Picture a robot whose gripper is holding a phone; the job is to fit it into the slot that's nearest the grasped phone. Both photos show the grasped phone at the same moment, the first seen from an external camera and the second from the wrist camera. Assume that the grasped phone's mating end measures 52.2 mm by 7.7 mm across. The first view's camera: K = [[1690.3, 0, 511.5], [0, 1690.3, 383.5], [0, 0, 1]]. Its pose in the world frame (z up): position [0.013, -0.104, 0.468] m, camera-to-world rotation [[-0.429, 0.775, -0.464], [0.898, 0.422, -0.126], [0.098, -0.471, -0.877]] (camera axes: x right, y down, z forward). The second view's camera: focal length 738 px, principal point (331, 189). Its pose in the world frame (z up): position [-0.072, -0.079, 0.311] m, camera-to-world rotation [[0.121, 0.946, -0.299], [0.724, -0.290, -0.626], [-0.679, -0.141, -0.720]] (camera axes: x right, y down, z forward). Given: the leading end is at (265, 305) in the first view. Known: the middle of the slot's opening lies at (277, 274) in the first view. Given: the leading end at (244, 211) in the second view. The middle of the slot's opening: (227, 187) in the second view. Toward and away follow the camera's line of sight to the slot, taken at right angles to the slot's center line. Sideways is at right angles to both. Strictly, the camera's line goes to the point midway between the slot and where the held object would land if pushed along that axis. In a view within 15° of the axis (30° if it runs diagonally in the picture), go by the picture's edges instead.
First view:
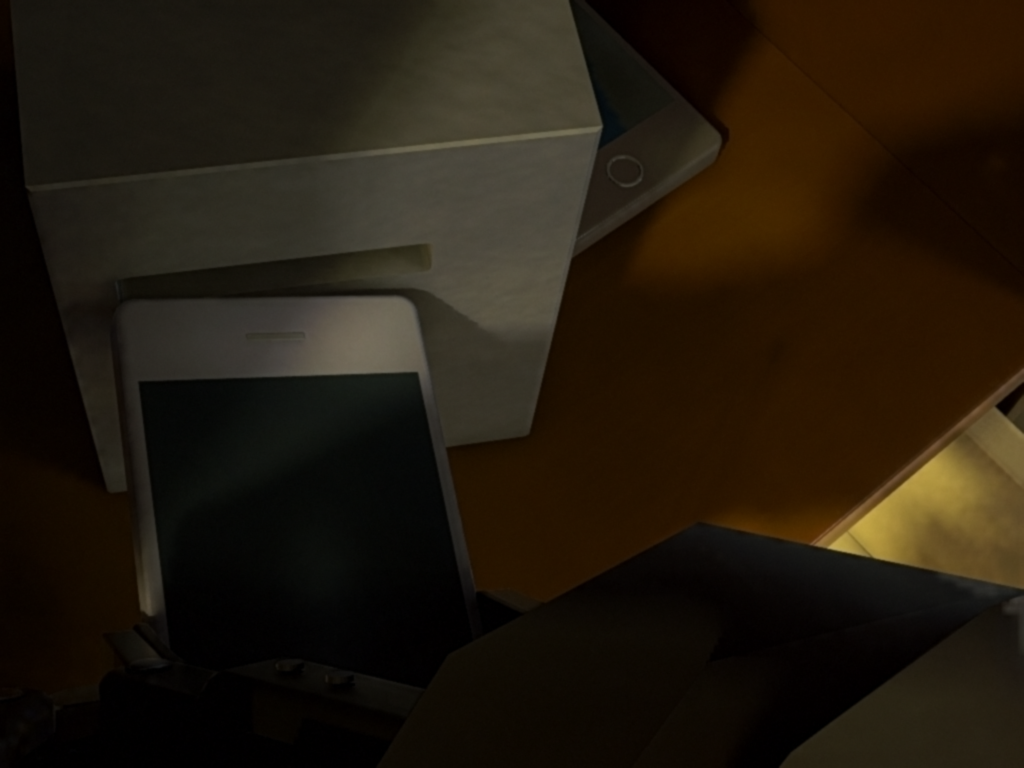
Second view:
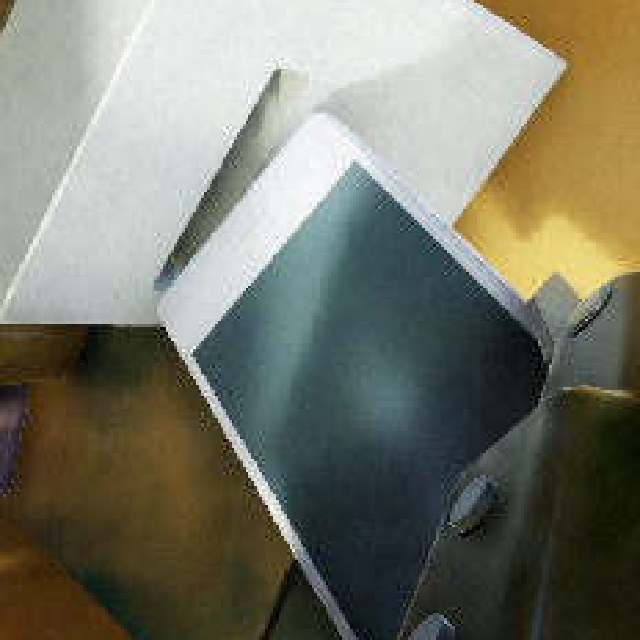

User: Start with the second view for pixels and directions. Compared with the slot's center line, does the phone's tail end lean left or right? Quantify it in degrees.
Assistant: 0 deg
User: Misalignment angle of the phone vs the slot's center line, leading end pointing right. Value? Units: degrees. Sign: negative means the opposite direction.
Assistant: 0
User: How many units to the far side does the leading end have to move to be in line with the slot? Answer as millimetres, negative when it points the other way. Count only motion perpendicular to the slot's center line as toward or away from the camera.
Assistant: -4
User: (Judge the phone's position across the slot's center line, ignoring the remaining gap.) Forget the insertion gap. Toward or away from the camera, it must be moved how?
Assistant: Toward the camera
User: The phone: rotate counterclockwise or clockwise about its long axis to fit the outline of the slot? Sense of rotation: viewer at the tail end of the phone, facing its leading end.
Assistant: counterclockwise
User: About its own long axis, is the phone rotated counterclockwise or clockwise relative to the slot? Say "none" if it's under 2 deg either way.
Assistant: clockwise
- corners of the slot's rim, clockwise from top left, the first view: (114, 279), (433, 242), (430, 270), (120, 307)
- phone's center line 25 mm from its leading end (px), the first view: (287, 434)
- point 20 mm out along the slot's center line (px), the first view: (293, 377)
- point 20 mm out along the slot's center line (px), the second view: (277, 252)
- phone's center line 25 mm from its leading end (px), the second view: (309, 294)
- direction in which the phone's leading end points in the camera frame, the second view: [-0.53, -0.57, 0.62]
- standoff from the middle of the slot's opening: 3 mm
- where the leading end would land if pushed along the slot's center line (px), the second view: (236, 200)
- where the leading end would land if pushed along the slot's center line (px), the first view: (263, 287)
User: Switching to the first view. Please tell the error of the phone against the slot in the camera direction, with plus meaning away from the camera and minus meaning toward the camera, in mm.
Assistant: +4 mm
